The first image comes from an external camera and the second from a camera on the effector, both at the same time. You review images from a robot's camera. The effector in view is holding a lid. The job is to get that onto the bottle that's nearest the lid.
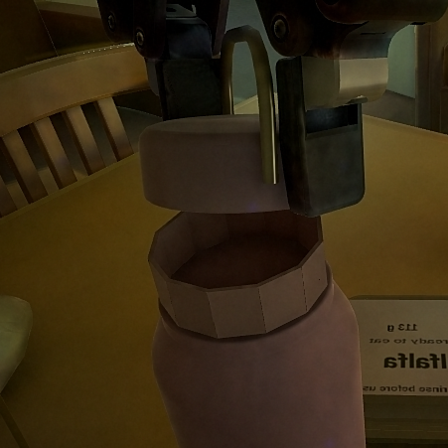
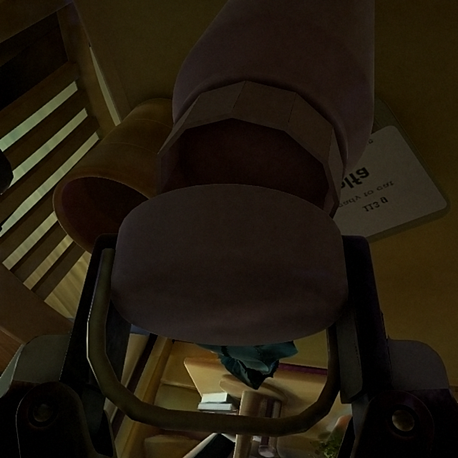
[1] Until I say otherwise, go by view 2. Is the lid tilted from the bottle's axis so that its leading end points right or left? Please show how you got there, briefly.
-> Leading end at [229, 248]
30 mm back along its center line: [226, 359]
If it were straight, that would be at [198, 344]
The difference has a component of 32.2 px right
At about 4.33 px/mm, that's 32.2 / 4.33 = 7.4 mm
Its rear end leans asin(7.4 / 30) = 14° that way, so its leading end points left
Final answer: left
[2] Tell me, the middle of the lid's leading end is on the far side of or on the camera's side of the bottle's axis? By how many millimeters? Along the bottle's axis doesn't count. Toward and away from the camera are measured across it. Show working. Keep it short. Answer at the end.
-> View 2: leading end at [229, 248], bottle at [242, 197]
View 1: leading end at [249, 189], bottle at [237, 236]
Let g be the gap along the axis, d the offset away from view 2's camera, and s the offset to the right in view 2
s ≈ 1.0 mm
In view 2 it looks 14.1 mm out along the axis: 0.68 g + 0.74 d = 14.1
In view 1 it looks 6.1 mm across the axis (right is positive): 0.96 d - 0.29 s = 6.1
Solving: g = 13.5 mm, d = 6.7 mm
Final answer: far side, 6.7 mm
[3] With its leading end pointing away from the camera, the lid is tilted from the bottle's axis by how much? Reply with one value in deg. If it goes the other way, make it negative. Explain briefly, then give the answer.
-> If it were straight, the lid would be seen about 50° from end-on
It's seen about 62° from end-on
Its rear end leans 62 - 50 = 12° away from the camera, so its leading end points towards the camera
Final answer: -12
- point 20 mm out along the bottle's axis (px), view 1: [226, 178]
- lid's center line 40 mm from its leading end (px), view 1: [240, 48]
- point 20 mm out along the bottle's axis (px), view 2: [225, 248]
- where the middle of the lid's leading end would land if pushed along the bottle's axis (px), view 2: [240, 214]
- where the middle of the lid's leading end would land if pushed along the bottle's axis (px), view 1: [255, 227]
